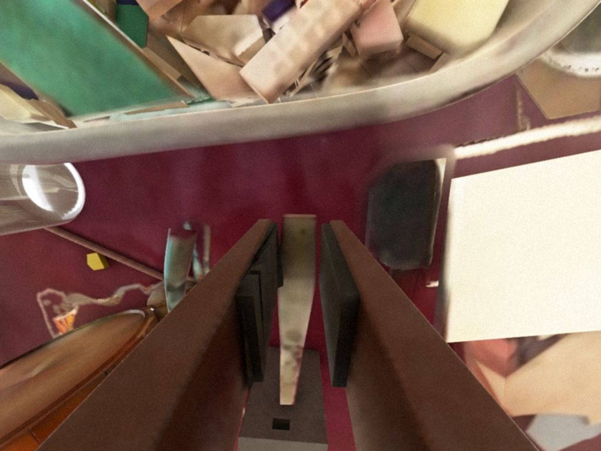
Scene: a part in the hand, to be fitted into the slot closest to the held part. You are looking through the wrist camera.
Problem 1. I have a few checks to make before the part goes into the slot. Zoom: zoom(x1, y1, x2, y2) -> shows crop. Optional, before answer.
zoom(220, 320, 340, 440)
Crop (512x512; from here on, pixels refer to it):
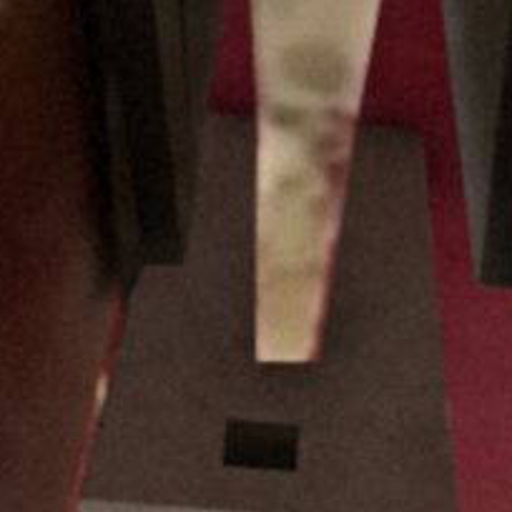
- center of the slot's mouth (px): (261, 444)
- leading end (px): (288, 344)
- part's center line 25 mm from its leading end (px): (296, 229)
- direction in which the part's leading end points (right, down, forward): [-0.06, 0.94, 0.35]
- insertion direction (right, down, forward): [-0.09, 0.97, 0.21]
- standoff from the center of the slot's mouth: 14 mm
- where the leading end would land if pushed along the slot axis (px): (280, 420)
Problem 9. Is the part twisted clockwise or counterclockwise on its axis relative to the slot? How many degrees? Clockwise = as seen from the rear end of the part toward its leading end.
2° counterclockwise
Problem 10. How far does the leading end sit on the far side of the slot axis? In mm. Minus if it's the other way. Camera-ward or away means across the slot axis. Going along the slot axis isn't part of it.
3
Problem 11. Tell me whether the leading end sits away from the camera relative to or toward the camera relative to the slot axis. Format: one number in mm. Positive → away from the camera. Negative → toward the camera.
3
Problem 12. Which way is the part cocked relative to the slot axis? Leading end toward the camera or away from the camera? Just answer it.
away
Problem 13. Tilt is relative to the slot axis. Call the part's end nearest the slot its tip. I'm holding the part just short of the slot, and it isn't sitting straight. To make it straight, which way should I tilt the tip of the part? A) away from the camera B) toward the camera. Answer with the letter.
B
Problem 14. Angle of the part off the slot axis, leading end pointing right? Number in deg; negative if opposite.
1
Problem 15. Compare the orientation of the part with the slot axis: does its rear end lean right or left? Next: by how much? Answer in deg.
1° left
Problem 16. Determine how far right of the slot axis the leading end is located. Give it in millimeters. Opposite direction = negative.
2
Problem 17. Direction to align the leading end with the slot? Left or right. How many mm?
2 mm left
